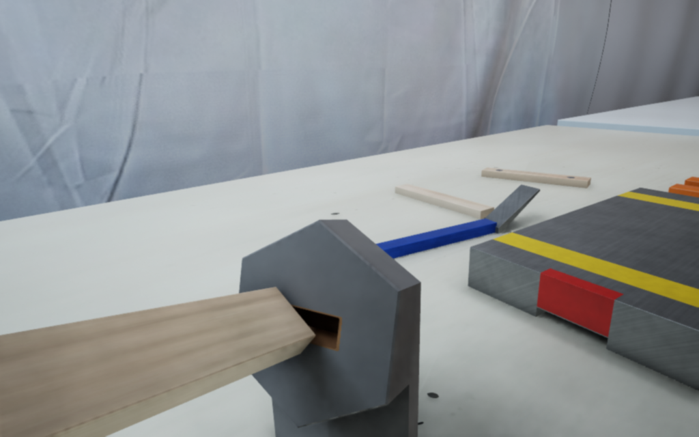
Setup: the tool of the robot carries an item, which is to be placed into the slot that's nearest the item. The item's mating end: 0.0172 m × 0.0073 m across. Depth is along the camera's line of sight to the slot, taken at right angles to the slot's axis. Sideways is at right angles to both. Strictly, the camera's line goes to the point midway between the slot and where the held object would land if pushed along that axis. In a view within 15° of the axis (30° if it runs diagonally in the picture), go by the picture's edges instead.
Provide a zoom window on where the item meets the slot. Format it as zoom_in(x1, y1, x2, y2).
zoom_in(20, 107, 350, 437)
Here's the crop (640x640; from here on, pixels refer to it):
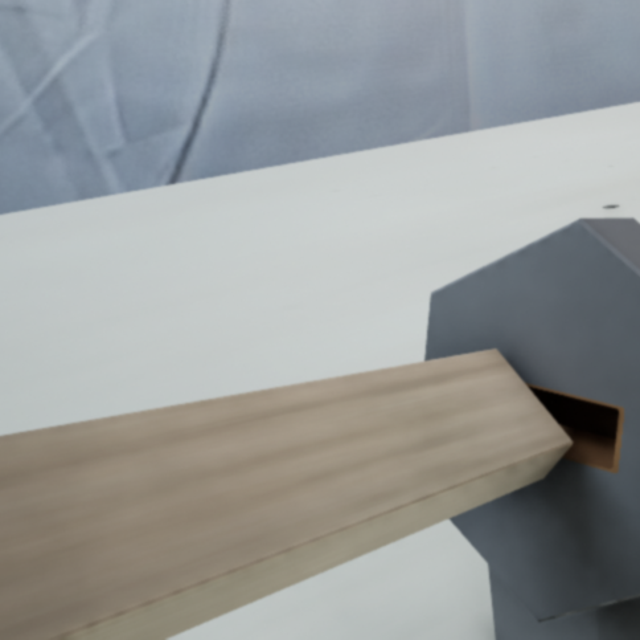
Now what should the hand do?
Turn the item 34.8 deg anticlockwise, as seen from its back end. Shift the item 3.2 mm toward the bottom of the picture and 4.2 mm toward the viewer. Then slide it straight in.
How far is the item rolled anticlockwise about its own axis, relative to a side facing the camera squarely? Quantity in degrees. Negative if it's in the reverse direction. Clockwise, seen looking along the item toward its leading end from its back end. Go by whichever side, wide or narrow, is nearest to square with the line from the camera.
29.1
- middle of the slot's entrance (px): (557, 423)
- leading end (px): (520, 412)
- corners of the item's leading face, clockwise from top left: (496, 347), (575, 442), (544, 479), (468, 384)
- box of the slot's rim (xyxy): [500, 380, 619, 469]
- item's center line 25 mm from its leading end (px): (387, 451)
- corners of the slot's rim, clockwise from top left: (505, 380), (619, 409), (612, 469), (500, 437)
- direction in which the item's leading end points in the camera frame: [0.46, 0.03, 0.89]
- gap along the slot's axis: 1.3 mm
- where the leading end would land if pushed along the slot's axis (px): (525, 410)
